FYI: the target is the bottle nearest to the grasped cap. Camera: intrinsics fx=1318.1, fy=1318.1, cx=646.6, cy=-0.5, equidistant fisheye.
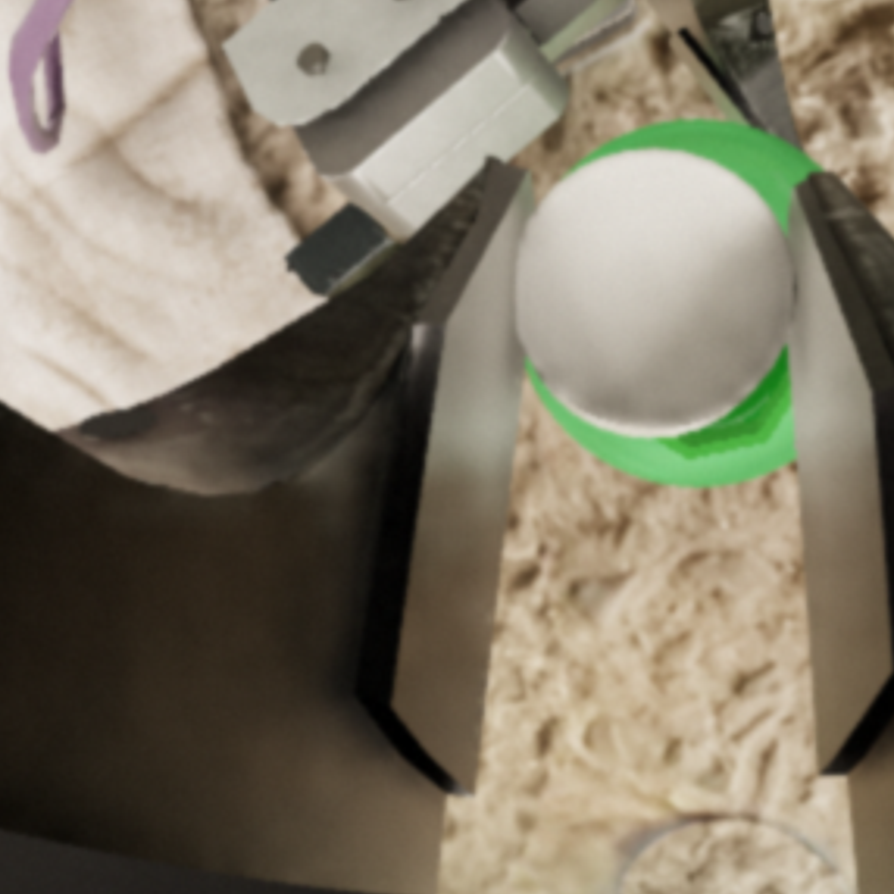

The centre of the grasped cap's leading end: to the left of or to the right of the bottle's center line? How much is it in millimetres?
Left, 6.5 mm

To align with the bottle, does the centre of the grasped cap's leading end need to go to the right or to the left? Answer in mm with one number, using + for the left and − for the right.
-6.5

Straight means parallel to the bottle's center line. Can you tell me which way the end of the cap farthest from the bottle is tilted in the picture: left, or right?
Right

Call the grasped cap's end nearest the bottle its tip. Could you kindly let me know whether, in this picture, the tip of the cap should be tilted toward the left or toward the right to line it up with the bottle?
The tip should be tilted toward the right.

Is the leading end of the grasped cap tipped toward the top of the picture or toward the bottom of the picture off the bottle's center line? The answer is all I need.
Down

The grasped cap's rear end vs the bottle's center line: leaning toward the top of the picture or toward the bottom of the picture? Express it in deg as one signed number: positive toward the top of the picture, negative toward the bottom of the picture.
13

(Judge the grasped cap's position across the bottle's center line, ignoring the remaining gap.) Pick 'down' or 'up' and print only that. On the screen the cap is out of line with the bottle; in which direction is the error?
up

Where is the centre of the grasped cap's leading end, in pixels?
(650, 308)

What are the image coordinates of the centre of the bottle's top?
(706, 358)

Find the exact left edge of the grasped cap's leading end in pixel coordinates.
(518, 306)

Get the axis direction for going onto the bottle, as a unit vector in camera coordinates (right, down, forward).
[0.03, 0.17, 0.99]

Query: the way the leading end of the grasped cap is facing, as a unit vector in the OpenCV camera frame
[-0.02, 0.39, 0.92]

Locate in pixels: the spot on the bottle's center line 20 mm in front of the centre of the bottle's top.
(709, 377)

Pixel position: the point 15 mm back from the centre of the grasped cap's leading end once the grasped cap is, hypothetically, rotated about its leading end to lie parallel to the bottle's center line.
(645, 317)

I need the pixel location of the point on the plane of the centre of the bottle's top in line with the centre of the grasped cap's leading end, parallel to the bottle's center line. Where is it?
(651, 305)
